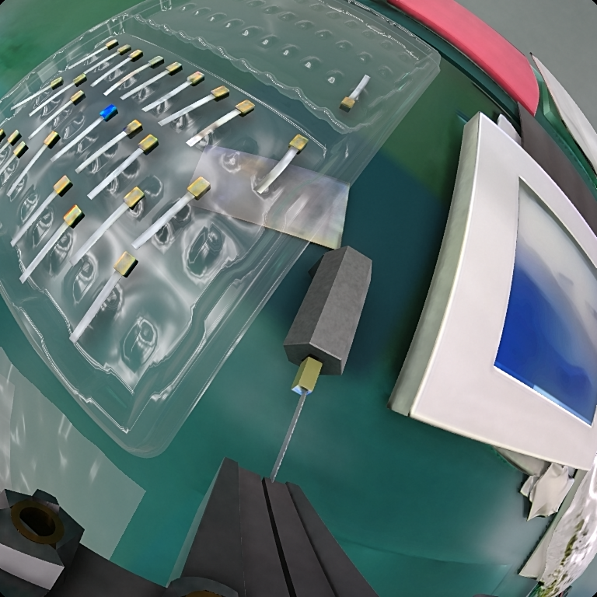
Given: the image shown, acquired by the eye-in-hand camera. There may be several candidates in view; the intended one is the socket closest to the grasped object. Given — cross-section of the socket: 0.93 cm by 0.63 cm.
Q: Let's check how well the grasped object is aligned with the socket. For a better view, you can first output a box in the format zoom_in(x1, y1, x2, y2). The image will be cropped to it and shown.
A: zoom_in(250, 320, 370, 440)
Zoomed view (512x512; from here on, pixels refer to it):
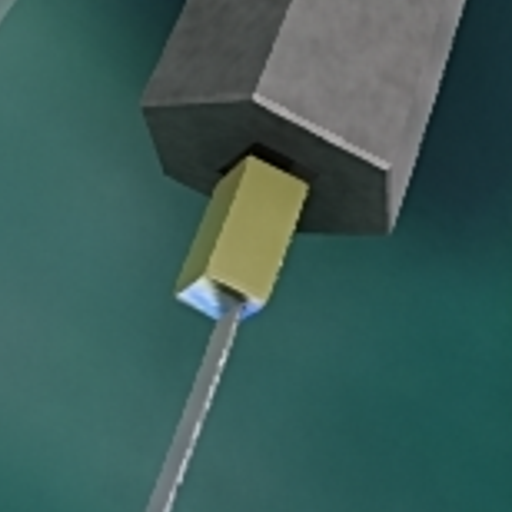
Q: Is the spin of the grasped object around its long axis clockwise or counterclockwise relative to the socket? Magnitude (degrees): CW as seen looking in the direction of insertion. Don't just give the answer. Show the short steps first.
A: Across its leading end, its midline runs from [234, 168] to [291, 196]
Matched to the socket, that would run from [234, 167] to [291, 197]
So it's rolled about 2° counterclockwise
So: 2° counterclockwise
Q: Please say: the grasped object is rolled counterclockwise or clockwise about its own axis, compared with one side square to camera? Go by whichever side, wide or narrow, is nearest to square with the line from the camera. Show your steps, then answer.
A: Across its leading end, its midline runs from [234, 168] to [291, 196]
Square to the camera, that would run from [232, 171] to [293, 194]
So it's rolled about 14° clockwise
So: Clockwise
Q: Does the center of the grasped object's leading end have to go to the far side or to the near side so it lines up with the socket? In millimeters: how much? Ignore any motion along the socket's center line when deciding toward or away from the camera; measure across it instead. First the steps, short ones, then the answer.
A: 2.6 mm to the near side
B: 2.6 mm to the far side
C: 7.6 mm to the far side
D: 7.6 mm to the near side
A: Leading end at [263, 182], socket at [267, 173]
Gap along the axis ≈ 2.1 mm
Pushed straight in, it lands at [271, 161]
Its miss has a component of 12.6 px to the near side
Scale that way ≈ 4.83 px/mm
Offset = 12.6 / 4.83 = 2.6 mm
So: B
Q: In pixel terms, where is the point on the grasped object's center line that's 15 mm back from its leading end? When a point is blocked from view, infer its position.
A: [201, 342]
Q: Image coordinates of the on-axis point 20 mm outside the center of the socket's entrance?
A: [182, 383]
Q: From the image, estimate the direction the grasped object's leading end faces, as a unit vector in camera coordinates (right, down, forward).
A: [0.34, -0.73, 0.60]
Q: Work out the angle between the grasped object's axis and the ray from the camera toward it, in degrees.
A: 64
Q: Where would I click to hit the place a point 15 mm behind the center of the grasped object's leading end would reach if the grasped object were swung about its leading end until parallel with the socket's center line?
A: [198, 343]
